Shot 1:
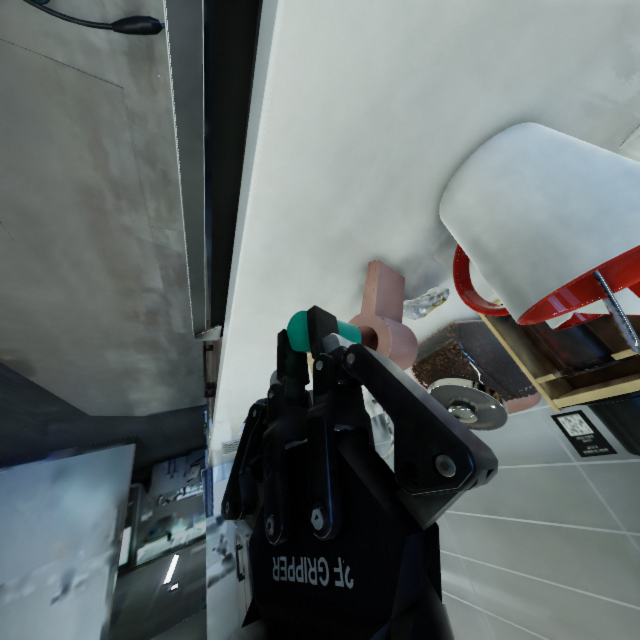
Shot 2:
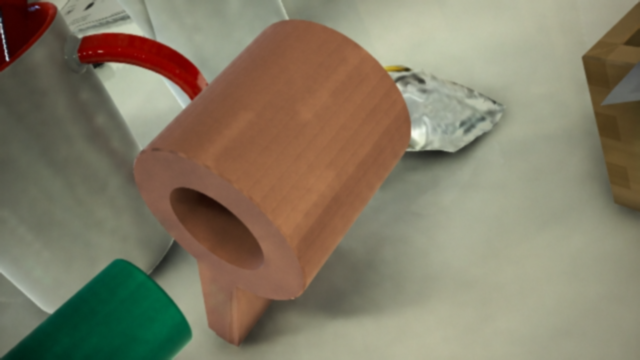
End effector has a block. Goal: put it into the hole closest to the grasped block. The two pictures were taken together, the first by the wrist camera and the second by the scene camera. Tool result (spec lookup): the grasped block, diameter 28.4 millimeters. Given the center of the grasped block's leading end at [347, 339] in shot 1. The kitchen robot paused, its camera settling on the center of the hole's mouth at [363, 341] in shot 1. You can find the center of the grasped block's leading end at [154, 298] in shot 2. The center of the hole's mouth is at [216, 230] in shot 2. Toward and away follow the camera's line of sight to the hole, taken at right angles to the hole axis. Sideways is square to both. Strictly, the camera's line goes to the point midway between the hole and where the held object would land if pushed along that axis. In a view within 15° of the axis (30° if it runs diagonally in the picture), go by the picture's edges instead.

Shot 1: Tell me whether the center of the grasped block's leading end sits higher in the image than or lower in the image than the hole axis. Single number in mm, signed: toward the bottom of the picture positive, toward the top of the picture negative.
0.4

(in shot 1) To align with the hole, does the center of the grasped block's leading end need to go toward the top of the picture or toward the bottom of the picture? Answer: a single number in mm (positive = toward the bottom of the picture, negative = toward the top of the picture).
-0.4

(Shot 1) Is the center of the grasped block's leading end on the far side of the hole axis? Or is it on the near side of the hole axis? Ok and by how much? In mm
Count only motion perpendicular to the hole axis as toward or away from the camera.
near side, 0.4 mm

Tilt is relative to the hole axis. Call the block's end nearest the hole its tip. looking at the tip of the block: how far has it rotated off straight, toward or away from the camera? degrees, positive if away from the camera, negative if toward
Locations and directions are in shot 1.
+7°

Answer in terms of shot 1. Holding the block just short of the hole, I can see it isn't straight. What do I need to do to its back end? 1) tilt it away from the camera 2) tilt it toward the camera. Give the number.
1

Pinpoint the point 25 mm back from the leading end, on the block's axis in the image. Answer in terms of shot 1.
[331, 336]

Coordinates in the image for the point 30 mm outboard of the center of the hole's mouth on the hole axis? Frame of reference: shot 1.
[343, 338]

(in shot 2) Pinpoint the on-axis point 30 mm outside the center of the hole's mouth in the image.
[143, 315]

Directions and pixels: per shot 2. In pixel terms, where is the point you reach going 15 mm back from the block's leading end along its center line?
[109, 341]

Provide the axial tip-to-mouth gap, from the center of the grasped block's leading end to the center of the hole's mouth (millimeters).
25.1 mm

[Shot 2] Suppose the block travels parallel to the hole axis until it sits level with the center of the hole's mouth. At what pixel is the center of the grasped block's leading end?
[215, 228]

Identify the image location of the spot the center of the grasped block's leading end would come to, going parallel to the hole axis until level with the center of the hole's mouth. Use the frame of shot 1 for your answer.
[363, 342]
